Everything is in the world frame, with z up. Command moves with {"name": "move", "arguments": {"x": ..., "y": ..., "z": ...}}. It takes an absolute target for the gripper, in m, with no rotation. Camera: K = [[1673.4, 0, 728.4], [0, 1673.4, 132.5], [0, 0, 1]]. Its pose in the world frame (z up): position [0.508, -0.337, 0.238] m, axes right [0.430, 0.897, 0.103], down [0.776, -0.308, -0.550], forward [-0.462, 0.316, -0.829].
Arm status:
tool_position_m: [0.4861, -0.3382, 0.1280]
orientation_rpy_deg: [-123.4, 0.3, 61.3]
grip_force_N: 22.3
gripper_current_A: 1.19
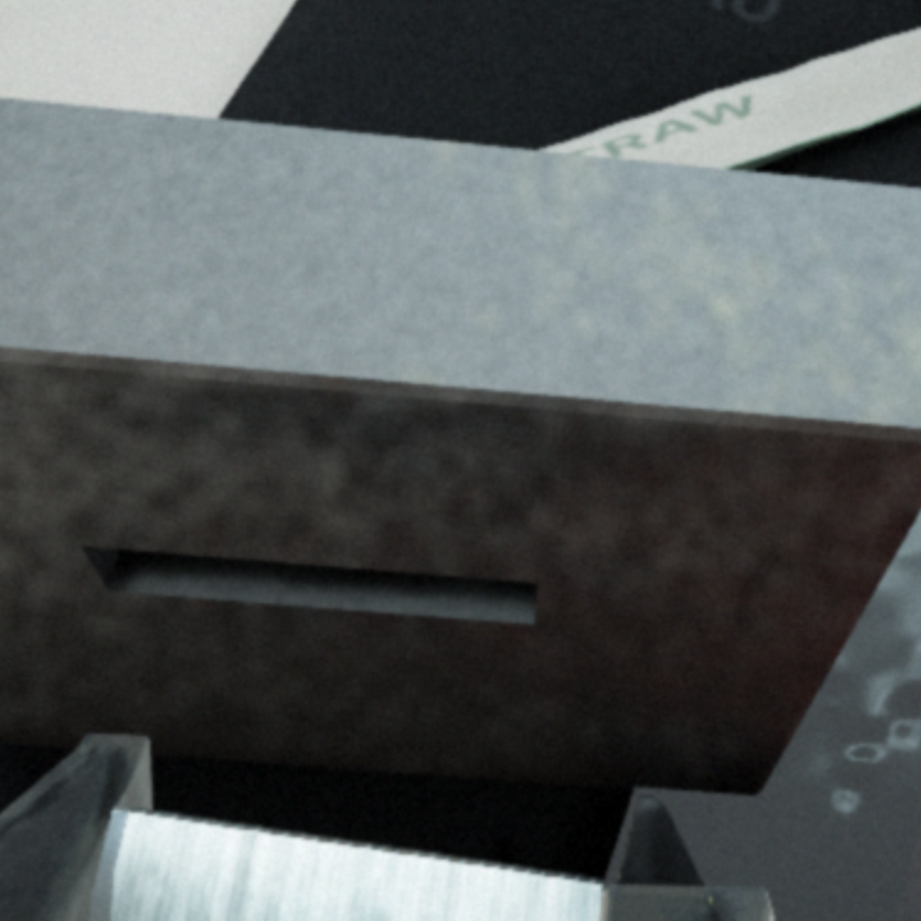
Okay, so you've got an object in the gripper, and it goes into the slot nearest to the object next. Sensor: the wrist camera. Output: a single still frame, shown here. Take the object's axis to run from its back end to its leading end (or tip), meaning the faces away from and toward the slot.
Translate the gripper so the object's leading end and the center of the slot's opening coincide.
{"name": "move", "arguments": {"x": 0.4623, "y": -0.3351, "z": 0.1079}}
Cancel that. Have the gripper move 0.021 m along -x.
{"name": "move", "arguments": {"x": 0.4651, "y": -0.3382, "z": 0.1280}}
